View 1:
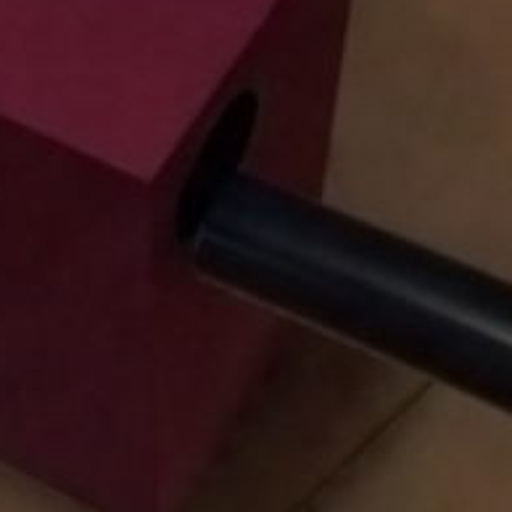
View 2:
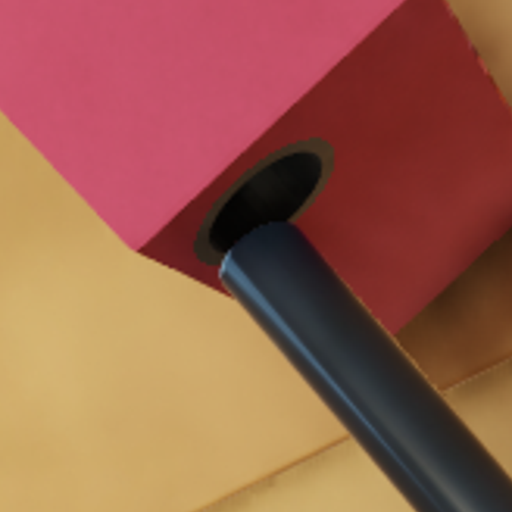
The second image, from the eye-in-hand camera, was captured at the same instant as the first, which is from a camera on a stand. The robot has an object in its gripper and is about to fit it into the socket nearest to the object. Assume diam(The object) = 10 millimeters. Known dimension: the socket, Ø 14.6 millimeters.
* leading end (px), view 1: (220, 223)
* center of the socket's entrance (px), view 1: (217, 165)
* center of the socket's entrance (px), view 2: (266, 203)
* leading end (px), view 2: (259, 254)
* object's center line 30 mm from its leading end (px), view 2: (440, 467)
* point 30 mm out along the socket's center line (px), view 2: (466, 420)
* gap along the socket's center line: 2.7 mm
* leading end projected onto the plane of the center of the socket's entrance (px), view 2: (240, 234)
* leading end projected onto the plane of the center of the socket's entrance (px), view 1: (192, 209)
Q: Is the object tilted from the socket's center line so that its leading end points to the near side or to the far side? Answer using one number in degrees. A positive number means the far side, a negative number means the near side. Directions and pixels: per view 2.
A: 9
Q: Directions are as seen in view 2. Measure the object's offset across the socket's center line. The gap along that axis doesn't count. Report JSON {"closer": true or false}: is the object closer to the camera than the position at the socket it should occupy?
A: {"closer": false}
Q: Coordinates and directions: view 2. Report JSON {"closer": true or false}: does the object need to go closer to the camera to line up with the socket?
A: {"closer": true}
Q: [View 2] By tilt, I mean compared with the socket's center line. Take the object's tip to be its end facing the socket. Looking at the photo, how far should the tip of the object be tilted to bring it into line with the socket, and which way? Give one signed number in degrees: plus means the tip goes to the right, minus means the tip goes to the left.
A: -2°
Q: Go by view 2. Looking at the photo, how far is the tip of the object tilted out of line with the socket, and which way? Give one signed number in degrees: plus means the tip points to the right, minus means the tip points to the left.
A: 2°
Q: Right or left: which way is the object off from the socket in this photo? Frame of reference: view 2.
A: It's off to the left.
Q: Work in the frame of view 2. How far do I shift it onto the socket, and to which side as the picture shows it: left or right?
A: 4.2 mm to the right
